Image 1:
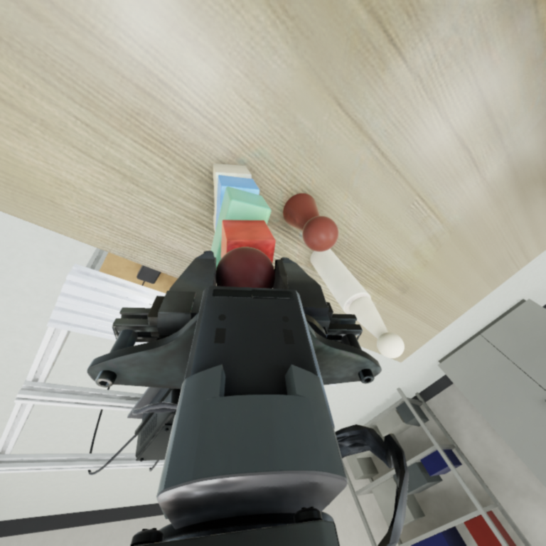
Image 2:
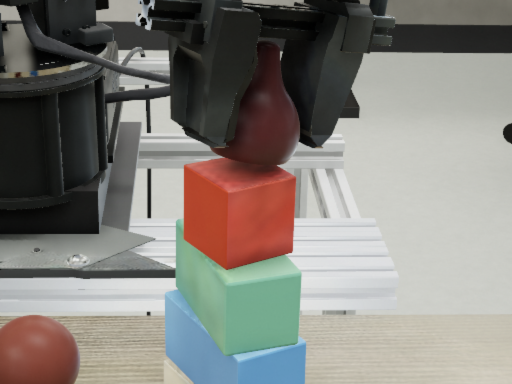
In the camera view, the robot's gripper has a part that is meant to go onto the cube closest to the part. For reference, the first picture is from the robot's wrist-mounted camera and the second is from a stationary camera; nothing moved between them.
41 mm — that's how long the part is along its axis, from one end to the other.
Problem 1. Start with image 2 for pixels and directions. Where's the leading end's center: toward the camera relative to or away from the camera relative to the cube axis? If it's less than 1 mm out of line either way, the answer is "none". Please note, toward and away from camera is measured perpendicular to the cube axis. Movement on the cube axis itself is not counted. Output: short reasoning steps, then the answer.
Image 2: leading end at [249, 154], cube at [240, 170]
Image 1: leading end at [245, 267], cube at [250, 262]
Let g be the gap along the axis, d the offset away from image 2's camera, and s the offset to the right in image 2
s ≈ 3.0 mm
In image 2 it looks 5.6 mm out along the axis: 0.94 g + 0.35 d = 5.6
In image 1 it looks -3.5 mm across the axis (right is positive): -0.8 d - 0.6 s = -3.5
Solving: g = 5.2 mm, d = 2.1 mm
=> away
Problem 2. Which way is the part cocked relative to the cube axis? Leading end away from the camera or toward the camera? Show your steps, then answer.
If it were straight, the part would be seen about 70° from end-on
It's seen about 77° from end-on
Its tail end leans 77 - 70 = 7° away from the camera, so its leading end points toward the camera
=> toward
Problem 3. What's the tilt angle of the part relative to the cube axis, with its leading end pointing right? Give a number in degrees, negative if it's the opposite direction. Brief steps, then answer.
Leading end at [249, 154]
30 mm back along its center line: [263, 71]
If it were straight, that would be at [250, 72]
The difference has a component of 12.4 px right
At about 2.9 px/mm, that's 12.4 / 2.9 = 4.3 mm
Its tail end leans asin(4.3 / 30) = 8° that way, so its leading end points left
=> -8
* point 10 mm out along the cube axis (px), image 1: [253, 271]
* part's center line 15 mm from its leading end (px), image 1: [245, 283]
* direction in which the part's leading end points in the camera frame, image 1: [-0.07, -0.59, 0.80]
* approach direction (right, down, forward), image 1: [-0.25, -0.58, 0.78]
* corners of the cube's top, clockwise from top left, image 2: [182, 164], [253, 150], [298, 176], [225, 191]
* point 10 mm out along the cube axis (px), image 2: [240, 143]
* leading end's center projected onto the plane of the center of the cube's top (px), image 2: [248, 168]
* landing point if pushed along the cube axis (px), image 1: [244, 262]
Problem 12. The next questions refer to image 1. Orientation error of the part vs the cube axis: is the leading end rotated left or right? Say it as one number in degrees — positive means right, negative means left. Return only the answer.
10
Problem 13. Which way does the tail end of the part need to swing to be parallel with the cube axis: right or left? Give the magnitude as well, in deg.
right, 10°
